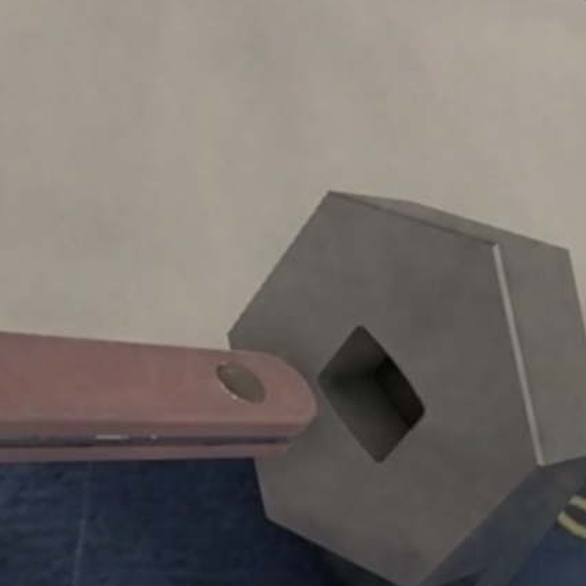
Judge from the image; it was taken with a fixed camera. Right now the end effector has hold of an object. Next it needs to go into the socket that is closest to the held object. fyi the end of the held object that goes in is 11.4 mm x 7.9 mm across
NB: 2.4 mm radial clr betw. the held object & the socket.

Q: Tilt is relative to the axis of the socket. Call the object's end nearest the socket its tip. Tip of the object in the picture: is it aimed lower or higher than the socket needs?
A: lower

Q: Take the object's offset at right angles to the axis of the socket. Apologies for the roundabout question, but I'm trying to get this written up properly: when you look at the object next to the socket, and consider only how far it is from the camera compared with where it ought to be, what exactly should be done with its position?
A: Move it closer to the camera

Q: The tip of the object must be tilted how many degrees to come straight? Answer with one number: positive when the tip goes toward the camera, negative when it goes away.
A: -3.0°

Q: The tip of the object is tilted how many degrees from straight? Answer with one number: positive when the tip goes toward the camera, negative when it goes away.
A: +3.0°
